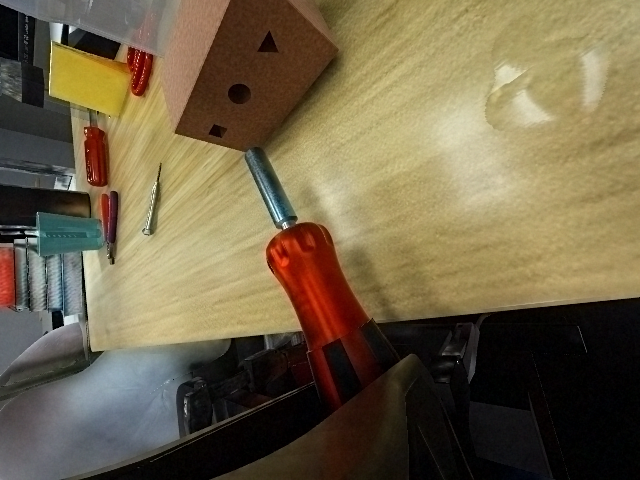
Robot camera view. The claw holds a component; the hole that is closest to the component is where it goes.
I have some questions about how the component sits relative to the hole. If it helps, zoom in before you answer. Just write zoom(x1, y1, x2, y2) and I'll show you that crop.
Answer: zoom(100, 10, 320, 230)
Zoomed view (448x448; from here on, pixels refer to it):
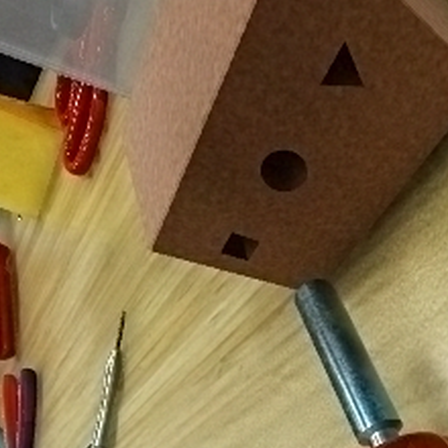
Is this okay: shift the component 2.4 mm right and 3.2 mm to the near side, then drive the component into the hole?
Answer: Not yet. Swing the component's tail end 6° left and 5° to the far side, pivoting on its leading end. Then make that move, and push it straight in.
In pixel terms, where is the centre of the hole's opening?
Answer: (284, 171)
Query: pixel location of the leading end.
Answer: (314, 294)
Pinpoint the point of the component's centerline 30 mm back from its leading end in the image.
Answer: (362, 395)
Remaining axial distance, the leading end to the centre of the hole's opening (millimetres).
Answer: 33.9 mm
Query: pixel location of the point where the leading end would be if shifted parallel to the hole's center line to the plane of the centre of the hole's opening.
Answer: (278, 185)
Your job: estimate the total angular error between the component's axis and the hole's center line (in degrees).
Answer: 8°
